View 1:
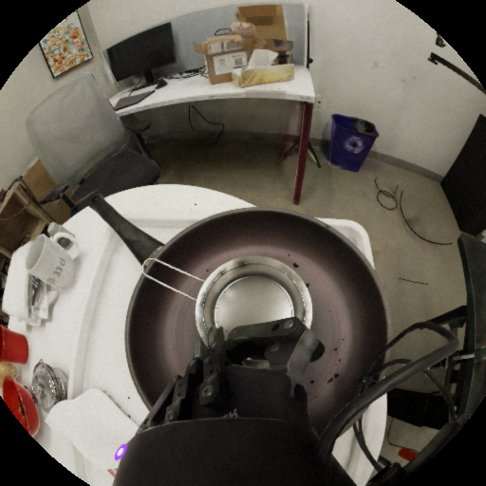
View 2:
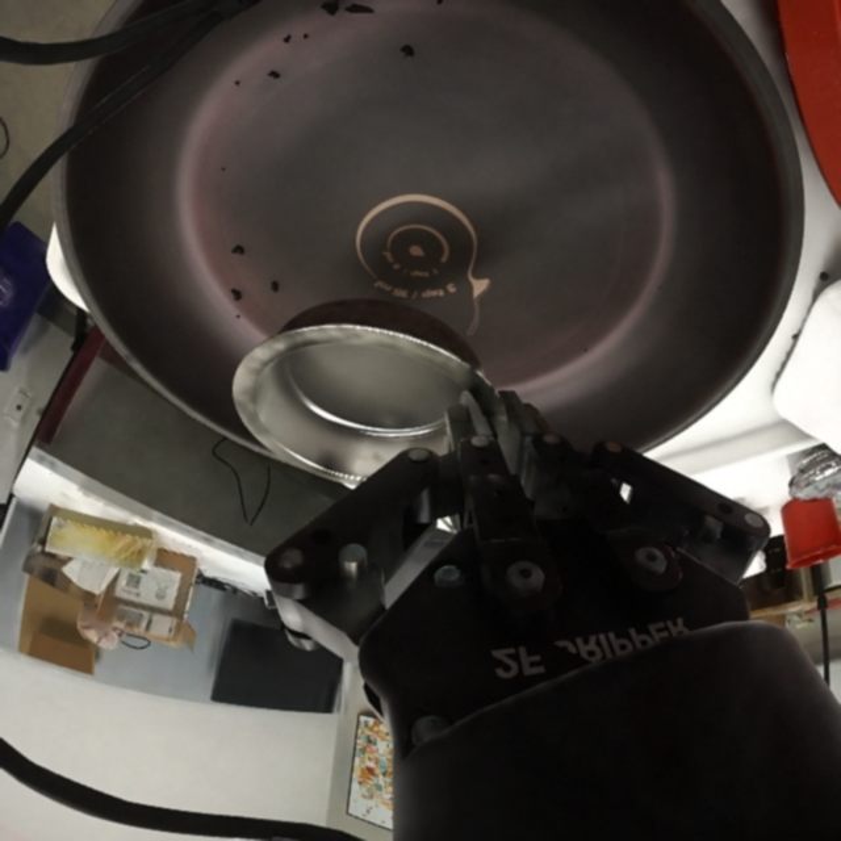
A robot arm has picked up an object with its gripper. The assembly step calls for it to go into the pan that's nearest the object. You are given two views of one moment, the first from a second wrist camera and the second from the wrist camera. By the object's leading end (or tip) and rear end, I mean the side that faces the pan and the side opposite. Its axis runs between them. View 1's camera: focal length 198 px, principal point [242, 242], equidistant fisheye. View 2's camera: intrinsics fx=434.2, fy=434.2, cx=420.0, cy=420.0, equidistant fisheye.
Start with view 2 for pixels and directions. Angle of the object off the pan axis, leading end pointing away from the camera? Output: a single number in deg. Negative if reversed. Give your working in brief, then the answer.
If it were straight, the object would be seen about 54° from end-on
It's seen about 51° from end-on
Its rear end leans 54 - 51 = 3° toward the camera, so its leading end points away from the camera
So: +3
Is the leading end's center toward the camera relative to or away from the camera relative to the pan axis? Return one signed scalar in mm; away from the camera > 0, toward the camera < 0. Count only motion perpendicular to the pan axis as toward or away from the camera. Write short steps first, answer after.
Leading end at [376, 376], pan at [400, 337]
Gap along the axis ≈ 11.0 mm
Pushed straight in, it lands at [381, 355]
Its miss has a component of 21.3 px away from the camera
Scale that way ≈ 1.62 px/mm
Offset = 21.3 / 1.62 = 13.1 mm
So: +13.1
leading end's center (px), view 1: [254, 313]
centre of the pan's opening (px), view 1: [256, 329]
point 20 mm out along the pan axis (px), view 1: [255, 327]
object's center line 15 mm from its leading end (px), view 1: [253, 311]
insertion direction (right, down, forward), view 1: [0.09, 0.50, 0.86]
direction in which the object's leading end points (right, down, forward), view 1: [0.06, 0.46, 0.89]
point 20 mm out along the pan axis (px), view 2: [393, 377]
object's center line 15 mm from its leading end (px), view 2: [370, 406]
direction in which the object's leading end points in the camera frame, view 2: [0.10, -0.82, 0.57]
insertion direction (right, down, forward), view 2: [0.10, -0.85, 0.52]
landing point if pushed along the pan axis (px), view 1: [254, 315]
